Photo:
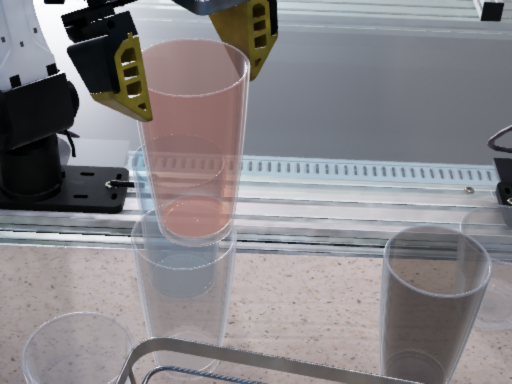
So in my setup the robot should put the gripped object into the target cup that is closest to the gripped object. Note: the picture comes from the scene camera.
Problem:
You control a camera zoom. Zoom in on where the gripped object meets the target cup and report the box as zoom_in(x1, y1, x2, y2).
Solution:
zoom_in(10, 0, 320, 310)
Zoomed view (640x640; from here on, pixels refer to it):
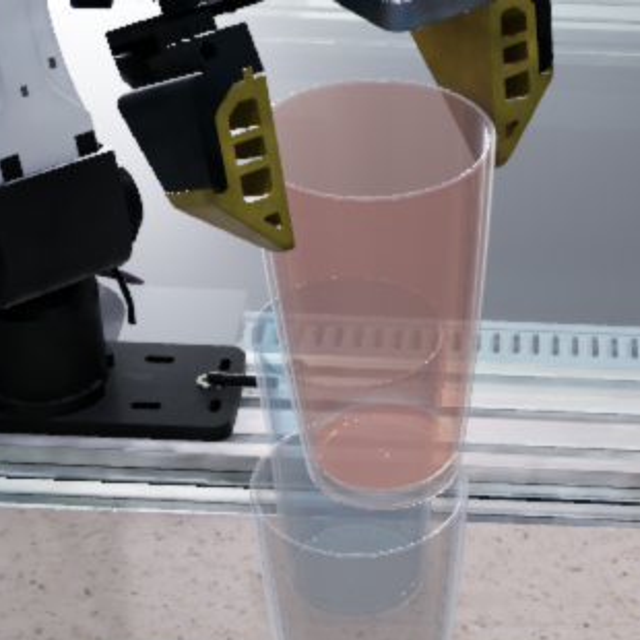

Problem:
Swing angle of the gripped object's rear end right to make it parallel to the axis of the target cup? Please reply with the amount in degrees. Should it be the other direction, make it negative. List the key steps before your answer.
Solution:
Leading end at [384, 461]
50 mm back along its center line: [380, 354]
If it were straight, that would be at [382, 354]
The difference has a component of 2.7 px left
At about 2.76 px/mm, that's 2.7 / 2.76 = 1.0 mm
Its rear end leans asin(1.0 / 50) = 1° that way, so its leading end points right
Answer: 1

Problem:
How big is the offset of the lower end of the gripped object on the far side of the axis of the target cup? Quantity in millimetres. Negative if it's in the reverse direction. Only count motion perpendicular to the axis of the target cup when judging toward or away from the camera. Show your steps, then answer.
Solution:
Leading end at [384, 461], target cup at [359, 483]
Gap along the axis ≈ 8.6 mm
Pushed straight in, it lands at [384, 478]
Its miss has a component of 4.4 px to the far side
Scale that way ≈ 1.69 px/mm
Offset = 4.4 / 1.69 = 2.6 mm
Answer: 2.6
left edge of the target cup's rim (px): [255, 485]
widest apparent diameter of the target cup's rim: 207 px
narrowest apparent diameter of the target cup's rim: 133 px
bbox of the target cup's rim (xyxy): [256, 419, 462, 553]
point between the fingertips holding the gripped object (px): [391, 210]
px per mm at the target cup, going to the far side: 1.7
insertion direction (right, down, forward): [-0.03, 0.79, 0.61]
